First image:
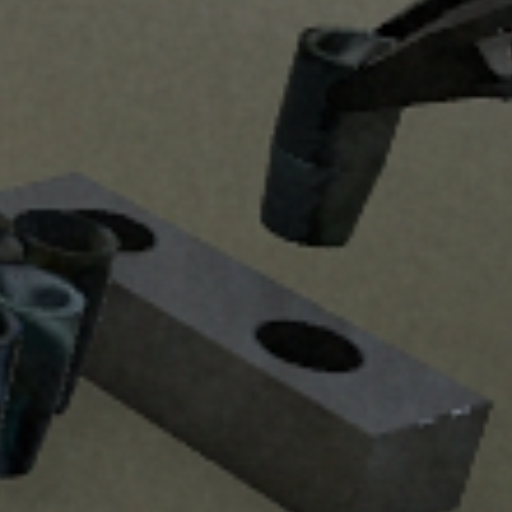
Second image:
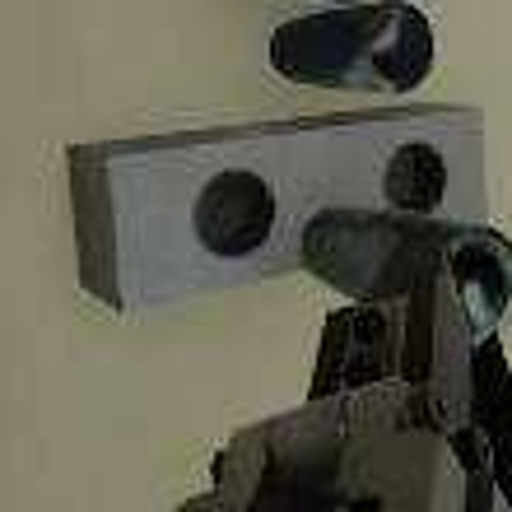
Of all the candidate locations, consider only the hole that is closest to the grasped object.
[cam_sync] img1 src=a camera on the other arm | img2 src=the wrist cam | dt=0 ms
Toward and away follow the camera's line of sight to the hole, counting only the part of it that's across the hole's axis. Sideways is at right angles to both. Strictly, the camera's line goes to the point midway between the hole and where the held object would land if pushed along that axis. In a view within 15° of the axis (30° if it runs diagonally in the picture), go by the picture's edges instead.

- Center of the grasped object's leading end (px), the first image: (304, 227)
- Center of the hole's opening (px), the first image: (308, 346)
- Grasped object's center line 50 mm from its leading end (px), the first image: (356, 55)
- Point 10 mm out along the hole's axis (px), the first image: (318, 313)
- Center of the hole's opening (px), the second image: (236, 213)
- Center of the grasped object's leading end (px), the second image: (334, 244)
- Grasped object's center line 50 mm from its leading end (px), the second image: (469, 285)
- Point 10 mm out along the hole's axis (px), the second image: (254, 219)
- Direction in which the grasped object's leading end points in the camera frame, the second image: [-0.56, -0.06, 0.83]
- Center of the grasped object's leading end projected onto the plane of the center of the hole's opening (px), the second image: (280, 227)
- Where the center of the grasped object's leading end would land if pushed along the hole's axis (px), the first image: (279, 314)
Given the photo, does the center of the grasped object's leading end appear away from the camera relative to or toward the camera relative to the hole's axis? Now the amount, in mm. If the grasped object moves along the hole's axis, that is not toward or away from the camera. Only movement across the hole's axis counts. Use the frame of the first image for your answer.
Away, 11.7 mm
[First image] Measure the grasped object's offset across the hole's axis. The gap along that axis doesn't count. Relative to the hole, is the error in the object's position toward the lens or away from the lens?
Away from the lens
